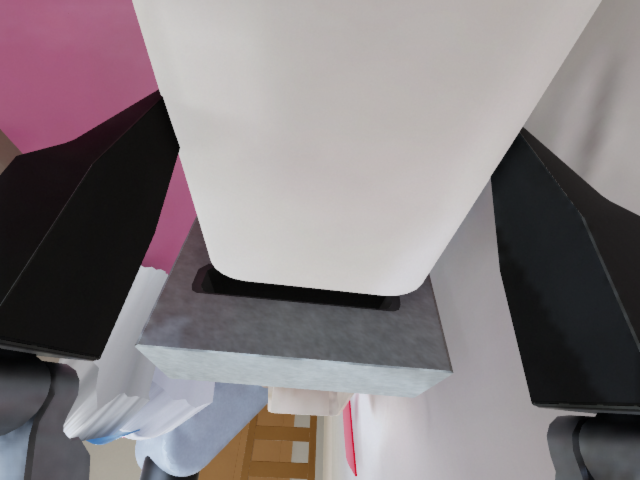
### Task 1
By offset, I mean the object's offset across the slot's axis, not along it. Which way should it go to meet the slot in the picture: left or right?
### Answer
Left
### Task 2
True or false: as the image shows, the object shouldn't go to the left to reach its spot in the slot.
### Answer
False
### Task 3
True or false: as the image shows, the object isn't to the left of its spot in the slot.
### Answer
True
